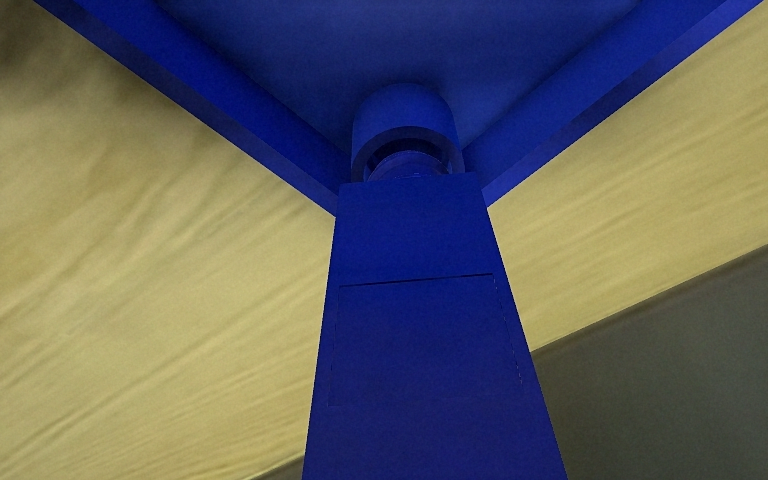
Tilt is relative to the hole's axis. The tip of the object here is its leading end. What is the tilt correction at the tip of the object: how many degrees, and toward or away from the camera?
7° toward the camera
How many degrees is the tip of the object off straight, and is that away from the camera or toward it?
7°, away from the camera
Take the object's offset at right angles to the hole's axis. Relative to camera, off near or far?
Near
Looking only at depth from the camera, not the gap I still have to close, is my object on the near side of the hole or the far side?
It's on the near side.
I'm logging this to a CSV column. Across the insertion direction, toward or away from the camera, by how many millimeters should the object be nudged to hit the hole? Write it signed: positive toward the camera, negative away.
-2.2
